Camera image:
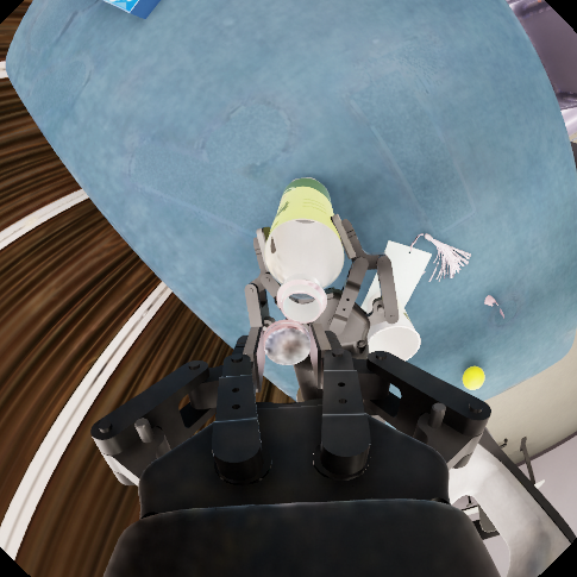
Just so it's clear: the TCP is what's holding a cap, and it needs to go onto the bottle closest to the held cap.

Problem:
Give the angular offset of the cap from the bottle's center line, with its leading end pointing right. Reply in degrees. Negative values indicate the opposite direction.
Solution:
-8
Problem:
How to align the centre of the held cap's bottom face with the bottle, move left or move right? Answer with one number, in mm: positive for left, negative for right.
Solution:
-5.2
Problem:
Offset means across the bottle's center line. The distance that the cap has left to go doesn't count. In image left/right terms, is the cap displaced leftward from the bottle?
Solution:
Yes
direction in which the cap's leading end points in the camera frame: [-0.01, -0.38, 0.93]
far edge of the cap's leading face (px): (283, 358)
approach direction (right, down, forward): [0.15, -0.55, 0.82]
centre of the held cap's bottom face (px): (286, 339)
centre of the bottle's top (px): (301, 308)
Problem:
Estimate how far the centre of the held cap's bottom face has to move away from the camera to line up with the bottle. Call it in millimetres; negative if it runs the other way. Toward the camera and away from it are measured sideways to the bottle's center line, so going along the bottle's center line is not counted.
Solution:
-17.7
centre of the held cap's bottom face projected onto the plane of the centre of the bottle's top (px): (288, 327)
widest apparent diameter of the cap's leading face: 47 px
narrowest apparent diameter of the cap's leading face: 38 px
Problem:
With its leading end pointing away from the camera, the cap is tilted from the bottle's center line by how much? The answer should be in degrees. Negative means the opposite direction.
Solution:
+13
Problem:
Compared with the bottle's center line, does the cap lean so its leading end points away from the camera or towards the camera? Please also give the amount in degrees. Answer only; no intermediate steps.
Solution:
13 deg away
